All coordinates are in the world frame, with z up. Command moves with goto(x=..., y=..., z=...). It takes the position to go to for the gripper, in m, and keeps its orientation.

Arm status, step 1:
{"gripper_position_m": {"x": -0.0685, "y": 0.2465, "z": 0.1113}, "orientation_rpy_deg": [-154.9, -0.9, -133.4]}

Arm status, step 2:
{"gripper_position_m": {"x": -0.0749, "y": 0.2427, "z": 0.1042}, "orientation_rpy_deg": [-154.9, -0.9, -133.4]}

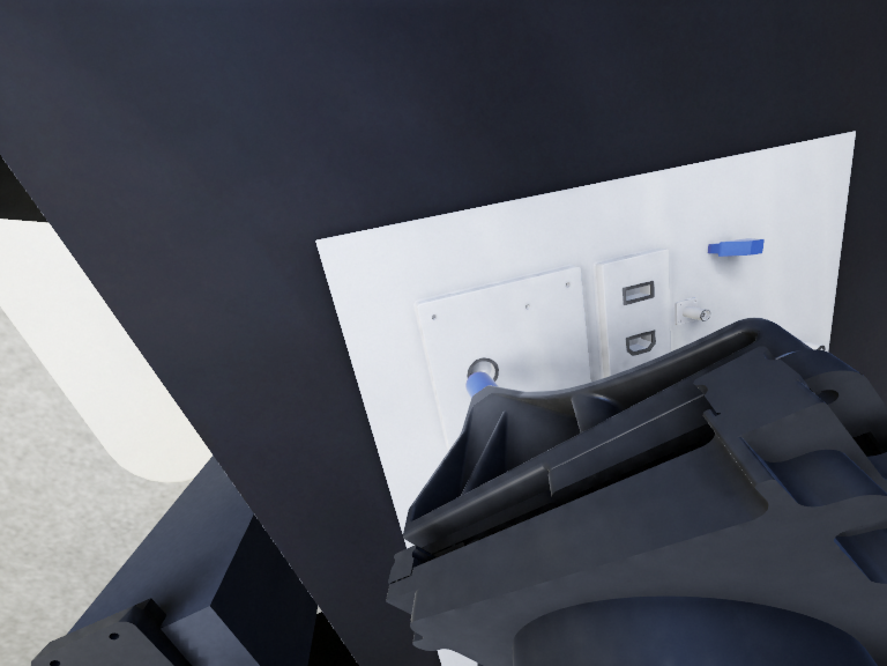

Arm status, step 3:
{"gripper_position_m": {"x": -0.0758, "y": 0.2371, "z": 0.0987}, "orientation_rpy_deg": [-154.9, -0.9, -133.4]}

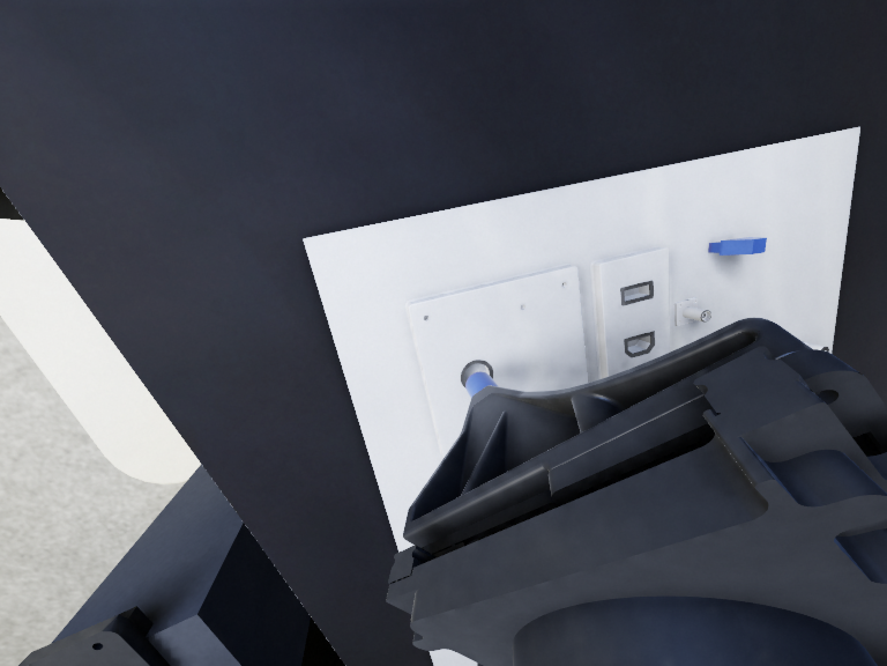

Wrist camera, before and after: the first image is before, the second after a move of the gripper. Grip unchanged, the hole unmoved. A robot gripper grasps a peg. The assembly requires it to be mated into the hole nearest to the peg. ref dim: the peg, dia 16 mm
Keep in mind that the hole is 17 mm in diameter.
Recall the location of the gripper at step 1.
{"x": -0.0685, "y": 0.2465, "z": 0.1113}

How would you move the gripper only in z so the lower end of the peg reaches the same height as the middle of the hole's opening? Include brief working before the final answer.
Now at {"x": -0.0758, "y": 0.2371, "z": 0.0987}
Move by {"x": 0.0000, "y": 0.0000, "z": -0.0214}
x: -0.0758 + 0.0000 = -0.0758
y: 0.2371 + 0.0000 = 0.2371
z: 0.0987 - 0.0214 = 0.0773
Answer: goto(x=-0.0758, y=0.2371, z=0.0773)

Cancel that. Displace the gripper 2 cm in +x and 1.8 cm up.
goto(x=-0.0558, y=0.2371, z=0.1167)
